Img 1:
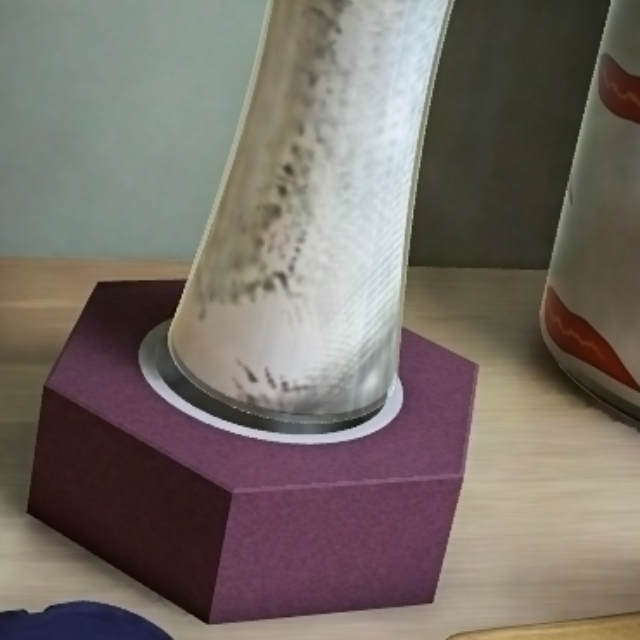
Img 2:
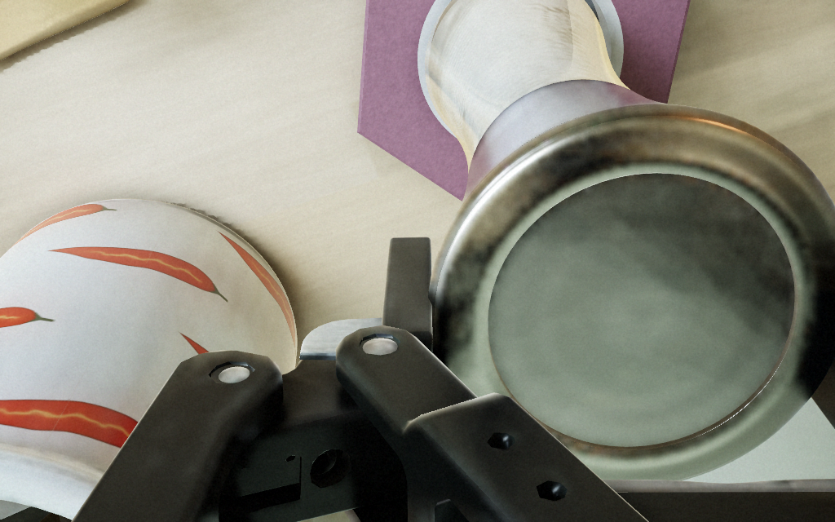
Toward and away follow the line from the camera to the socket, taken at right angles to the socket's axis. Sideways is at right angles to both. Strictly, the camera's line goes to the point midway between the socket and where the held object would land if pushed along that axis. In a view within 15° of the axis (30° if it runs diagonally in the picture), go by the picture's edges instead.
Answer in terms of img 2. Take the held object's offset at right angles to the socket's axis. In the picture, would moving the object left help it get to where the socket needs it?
No
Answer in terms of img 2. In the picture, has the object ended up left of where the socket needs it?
Yes
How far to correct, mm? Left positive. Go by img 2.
-3 mm
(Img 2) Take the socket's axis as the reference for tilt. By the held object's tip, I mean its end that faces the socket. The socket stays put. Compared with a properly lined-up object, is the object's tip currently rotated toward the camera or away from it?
The tip is rotated 3.3° away from the camera.
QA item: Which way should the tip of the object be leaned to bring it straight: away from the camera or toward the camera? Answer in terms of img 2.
The tip should be leaned 3.3° toward the camera.
